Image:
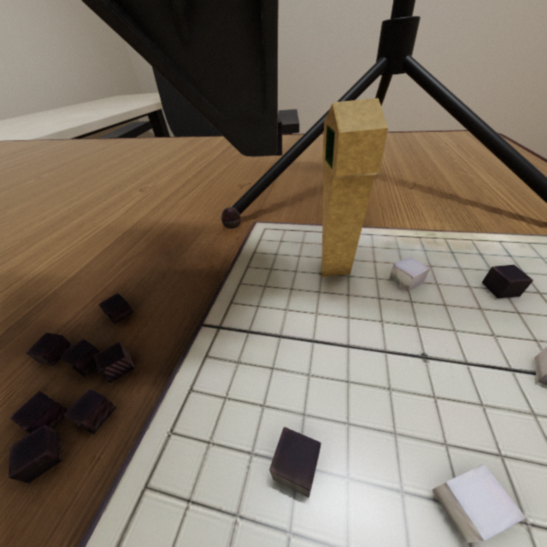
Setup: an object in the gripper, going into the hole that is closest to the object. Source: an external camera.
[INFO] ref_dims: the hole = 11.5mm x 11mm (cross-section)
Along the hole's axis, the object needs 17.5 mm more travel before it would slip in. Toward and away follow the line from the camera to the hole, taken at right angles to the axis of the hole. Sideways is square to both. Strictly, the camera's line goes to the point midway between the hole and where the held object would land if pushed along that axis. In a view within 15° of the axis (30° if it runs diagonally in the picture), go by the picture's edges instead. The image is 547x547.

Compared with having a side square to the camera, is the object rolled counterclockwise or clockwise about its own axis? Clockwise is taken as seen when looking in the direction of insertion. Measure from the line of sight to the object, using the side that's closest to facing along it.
clockwise
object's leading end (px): (281,136)
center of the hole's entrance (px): (329,146)
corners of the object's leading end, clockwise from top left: (280,117), (282,122), (282,155), (280,147)
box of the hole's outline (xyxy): [325, 126, 334, 167]
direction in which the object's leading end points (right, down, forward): [1.00, -0.06, 0.01]
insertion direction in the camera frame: [1.00, -0.09, -0.01]
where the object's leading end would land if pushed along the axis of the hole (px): (329,131)
